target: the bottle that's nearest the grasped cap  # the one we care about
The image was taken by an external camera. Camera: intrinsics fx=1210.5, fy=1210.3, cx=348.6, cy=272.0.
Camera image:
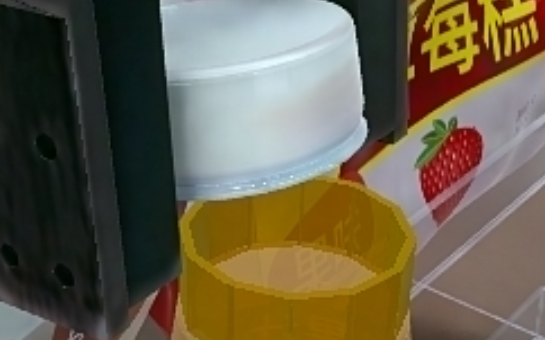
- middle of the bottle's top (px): [297, 230]
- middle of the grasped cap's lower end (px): [231, 146]
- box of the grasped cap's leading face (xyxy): [93, 99, 367, 202]
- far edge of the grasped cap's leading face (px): [238, 101]
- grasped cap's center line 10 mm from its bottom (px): [220, 78]
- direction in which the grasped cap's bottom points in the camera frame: [0.10, 0.89, 0.45]
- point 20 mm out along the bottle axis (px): [304, 100]
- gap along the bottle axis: 7.5 mm
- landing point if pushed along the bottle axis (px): [230, 191]

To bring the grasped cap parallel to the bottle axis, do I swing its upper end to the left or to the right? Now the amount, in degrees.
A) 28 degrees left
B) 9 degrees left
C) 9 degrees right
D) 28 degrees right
C

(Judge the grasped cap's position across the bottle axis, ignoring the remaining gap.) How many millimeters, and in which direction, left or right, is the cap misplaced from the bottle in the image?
9.8 mm, left

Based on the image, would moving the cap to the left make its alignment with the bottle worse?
Yes

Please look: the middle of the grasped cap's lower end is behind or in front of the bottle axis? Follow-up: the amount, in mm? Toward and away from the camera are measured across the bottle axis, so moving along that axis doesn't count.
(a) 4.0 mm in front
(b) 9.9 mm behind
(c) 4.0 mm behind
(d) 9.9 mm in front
b

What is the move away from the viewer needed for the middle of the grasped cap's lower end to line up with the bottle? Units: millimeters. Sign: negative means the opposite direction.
-9.9

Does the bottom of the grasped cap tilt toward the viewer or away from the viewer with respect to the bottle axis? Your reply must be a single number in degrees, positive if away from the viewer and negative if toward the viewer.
-8
